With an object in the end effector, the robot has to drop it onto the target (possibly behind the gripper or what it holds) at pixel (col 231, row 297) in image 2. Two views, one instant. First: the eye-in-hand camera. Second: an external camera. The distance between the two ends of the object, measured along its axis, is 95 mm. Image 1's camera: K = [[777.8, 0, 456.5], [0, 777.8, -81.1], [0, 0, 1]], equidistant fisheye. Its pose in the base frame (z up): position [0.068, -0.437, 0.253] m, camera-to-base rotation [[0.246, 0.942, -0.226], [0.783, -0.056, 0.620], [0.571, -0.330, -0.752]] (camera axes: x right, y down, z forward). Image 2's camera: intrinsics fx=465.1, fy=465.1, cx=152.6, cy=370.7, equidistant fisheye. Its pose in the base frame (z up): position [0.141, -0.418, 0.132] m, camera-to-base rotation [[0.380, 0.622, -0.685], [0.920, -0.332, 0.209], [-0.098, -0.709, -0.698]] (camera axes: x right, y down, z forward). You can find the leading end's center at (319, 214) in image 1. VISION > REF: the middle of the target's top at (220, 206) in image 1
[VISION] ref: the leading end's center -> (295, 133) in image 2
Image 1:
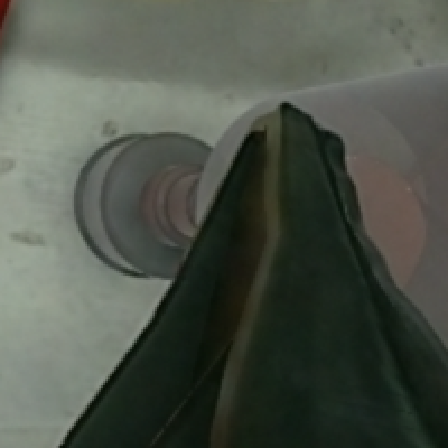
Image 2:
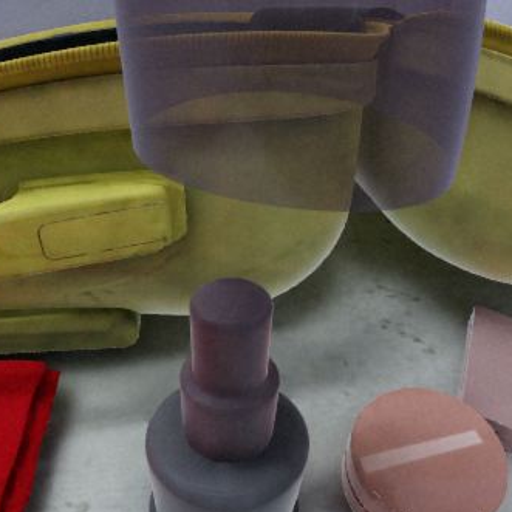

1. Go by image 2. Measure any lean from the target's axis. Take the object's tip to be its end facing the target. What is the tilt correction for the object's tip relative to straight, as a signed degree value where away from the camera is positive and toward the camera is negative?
-4°
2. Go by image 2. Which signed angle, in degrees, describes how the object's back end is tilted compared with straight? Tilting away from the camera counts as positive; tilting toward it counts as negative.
-4°
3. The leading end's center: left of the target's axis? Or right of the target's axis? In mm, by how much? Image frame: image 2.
10 mm right
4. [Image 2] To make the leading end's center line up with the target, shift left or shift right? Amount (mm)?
10 mm left
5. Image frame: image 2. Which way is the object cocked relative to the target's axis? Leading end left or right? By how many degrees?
1 degree left
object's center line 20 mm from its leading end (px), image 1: (366, 221)
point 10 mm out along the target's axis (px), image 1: (234, 205)
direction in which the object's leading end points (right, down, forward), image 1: [-0.56, 0.26, 0.79]
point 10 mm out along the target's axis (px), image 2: (231, 251)
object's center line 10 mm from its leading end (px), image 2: (297, 71)
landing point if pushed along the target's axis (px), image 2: (285, 295)
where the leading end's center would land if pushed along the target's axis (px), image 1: (262, 214)
